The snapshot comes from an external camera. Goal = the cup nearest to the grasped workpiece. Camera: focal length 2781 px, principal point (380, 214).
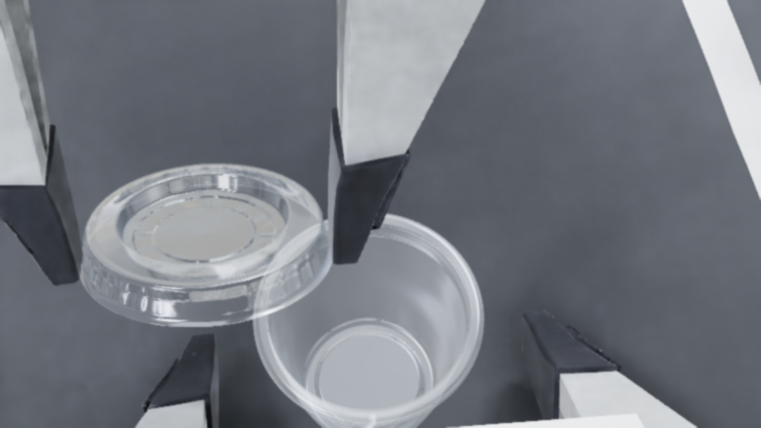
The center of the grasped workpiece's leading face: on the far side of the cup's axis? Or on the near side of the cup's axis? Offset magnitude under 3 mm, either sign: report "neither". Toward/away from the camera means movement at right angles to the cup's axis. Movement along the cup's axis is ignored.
far side
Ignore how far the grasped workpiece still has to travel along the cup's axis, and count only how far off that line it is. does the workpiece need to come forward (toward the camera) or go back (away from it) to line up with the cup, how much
forward, 6.8 mm
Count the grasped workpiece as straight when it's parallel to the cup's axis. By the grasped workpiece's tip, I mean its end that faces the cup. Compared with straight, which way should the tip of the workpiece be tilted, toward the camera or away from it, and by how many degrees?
Away from the camera, 33°
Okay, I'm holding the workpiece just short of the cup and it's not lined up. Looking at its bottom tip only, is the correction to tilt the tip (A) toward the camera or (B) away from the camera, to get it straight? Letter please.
B
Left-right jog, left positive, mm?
-29.3 mm
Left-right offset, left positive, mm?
29.3 mm
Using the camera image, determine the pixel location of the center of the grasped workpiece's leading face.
(206, 255)
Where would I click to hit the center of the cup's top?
(368, 315)
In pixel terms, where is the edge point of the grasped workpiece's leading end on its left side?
(75, 264)
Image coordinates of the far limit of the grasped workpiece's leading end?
(203, 187)
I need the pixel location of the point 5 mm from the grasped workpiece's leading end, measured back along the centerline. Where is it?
(204, 232)
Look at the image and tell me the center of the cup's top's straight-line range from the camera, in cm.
52.9 cm
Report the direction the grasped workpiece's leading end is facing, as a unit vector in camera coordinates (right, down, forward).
[0.04, 0.85, 0.53]
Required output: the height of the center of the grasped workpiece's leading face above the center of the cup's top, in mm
18.9 mm
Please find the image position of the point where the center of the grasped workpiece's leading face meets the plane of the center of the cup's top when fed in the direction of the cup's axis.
(212, 295)
